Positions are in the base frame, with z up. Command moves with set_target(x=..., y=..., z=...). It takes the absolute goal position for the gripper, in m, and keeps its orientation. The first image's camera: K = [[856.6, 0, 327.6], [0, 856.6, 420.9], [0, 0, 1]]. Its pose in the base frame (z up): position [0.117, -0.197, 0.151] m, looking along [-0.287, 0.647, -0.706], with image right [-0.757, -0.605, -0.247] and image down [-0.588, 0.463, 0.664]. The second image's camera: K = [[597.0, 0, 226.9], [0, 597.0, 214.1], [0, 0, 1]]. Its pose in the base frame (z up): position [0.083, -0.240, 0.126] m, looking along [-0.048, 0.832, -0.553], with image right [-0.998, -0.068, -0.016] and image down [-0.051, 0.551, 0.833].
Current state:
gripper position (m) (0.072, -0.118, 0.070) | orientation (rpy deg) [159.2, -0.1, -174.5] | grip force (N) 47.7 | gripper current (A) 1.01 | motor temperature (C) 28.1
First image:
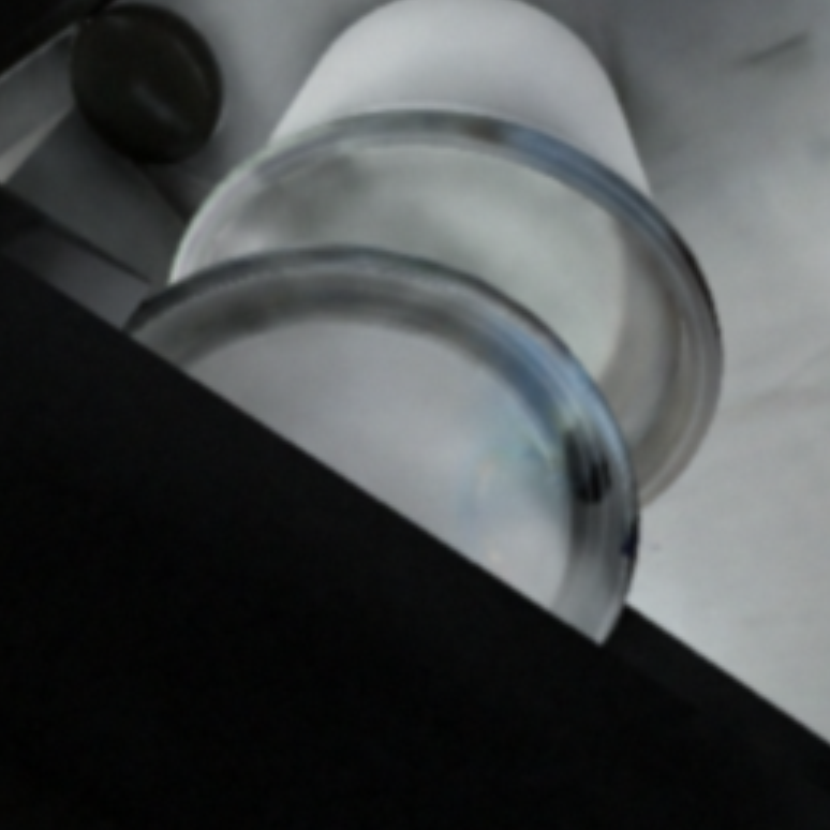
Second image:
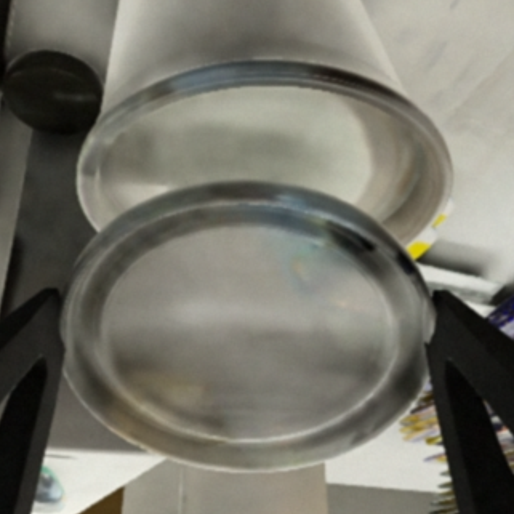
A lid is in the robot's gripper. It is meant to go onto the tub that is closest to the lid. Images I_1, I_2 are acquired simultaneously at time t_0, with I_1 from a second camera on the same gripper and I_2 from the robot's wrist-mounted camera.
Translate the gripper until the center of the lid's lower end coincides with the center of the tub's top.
set_target(x=0.068, y=-0.127, z=0.040)
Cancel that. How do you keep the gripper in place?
set_target(x=0.072, y=-0.118, z=0.070)
